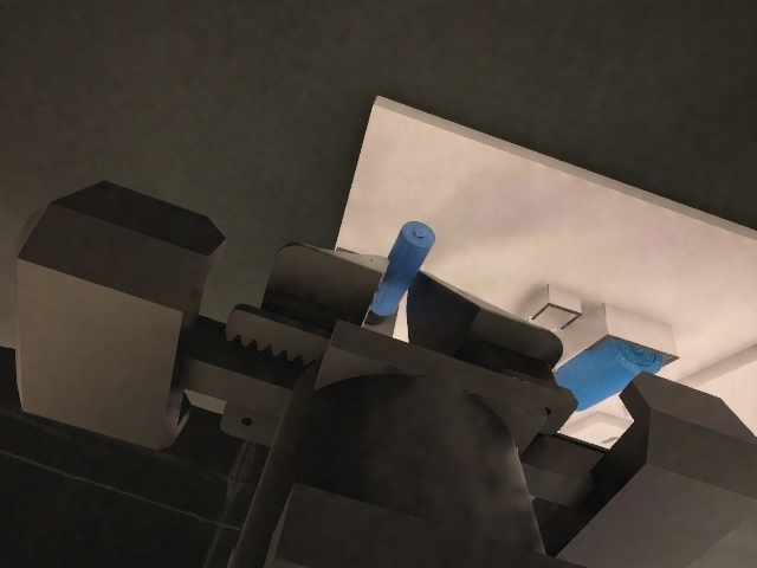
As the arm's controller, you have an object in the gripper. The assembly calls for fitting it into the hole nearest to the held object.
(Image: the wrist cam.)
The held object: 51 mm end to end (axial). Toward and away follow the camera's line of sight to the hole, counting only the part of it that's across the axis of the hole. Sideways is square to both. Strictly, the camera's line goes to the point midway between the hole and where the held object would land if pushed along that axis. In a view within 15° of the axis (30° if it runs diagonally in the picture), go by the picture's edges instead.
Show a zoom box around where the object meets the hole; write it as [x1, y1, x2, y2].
[300, 200, 450, 350]
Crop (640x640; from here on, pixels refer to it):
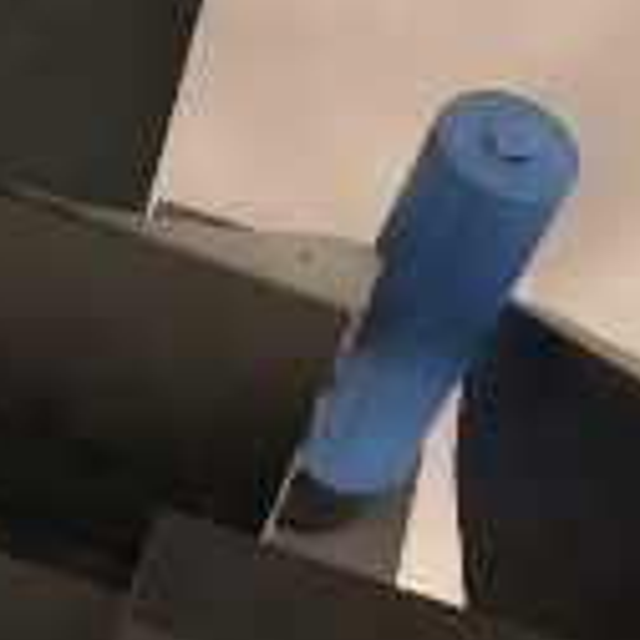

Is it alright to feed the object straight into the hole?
No. Swing the object's back end 5 deg nearer to the camera, pivoting on its leading end. Move the object 2.7 mm to the left. Then push it straight in.

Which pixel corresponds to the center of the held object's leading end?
[346, 444]

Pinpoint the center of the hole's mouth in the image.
[306, 472]

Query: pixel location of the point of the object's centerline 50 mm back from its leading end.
[509, 141]

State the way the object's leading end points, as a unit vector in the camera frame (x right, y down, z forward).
[-0.30, 0.60, 0.74]

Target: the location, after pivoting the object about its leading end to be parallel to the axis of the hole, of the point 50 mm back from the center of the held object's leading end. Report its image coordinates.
[488, 168]

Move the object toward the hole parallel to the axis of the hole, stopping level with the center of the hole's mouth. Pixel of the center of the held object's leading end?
[328, 480]

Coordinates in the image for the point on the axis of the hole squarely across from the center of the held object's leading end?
[324, 435]
